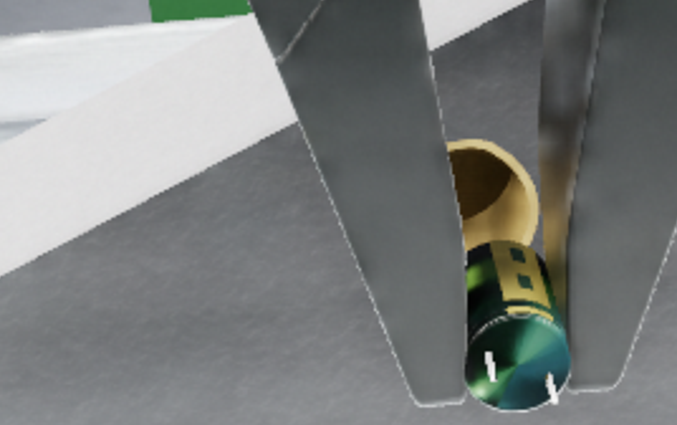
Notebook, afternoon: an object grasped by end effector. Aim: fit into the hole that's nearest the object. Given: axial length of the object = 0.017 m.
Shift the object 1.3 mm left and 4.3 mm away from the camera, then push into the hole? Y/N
Yes. It's already straight, so go ahead.

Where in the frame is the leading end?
[497, 285]

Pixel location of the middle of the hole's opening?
[460, 212]

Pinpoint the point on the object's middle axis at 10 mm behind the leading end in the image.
[512, 345]

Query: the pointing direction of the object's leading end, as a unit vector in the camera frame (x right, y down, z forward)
[-0.17, -0.41, 0.90]

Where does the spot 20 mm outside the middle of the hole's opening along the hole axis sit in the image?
[489, 322]

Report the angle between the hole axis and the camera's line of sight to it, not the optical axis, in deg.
26.1

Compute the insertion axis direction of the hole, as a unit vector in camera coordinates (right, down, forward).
[-0.18, -0.40, 0.90]

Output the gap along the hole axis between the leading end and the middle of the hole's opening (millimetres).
22.7

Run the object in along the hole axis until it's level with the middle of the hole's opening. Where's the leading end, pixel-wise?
[463, 163]

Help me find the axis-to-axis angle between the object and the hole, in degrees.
0.4
